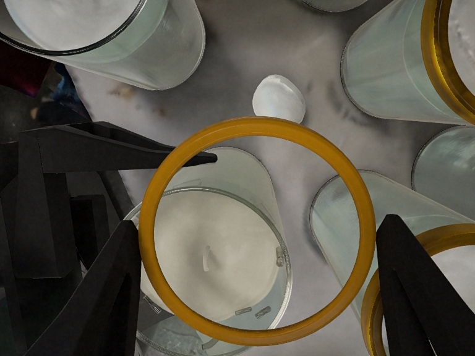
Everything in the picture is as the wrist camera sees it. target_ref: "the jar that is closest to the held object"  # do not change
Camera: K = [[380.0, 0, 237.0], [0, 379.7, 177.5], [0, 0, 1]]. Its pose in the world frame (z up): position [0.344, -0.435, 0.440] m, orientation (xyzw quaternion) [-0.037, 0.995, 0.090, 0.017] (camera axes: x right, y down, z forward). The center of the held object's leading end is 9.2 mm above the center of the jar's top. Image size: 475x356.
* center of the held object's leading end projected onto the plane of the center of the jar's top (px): (255,222)
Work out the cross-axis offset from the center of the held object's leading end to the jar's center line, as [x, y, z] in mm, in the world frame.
[19.5, 23.0, 0.0]
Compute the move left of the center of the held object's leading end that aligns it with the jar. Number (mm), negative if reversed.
+16.7
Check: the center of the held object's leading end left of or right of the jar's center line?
right
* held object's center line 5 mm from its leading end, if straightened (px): (255,235)
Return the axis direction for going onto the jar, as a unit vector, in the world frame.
[0.00, 0.00, -1.00]
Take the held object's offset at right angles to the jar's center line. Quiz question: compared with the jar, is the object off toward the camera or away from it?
Toward it
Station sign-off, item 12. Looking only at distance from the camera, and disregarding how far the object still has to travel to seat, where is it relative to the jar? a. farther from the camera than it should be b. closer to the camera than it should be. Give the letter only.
b
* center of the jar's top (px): (198,278)
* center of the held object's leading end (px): (255,230)
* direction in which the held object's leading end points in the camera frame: [0.03, -0.18, 0.98]
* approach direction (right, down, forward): [0.04, -0.18, 0.98]
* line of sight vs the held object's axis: 18.0°
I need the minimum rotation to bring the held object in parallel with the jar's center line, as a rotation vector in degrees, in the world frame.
[0, 0, 0]
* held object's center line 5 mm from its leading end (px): (255,235)
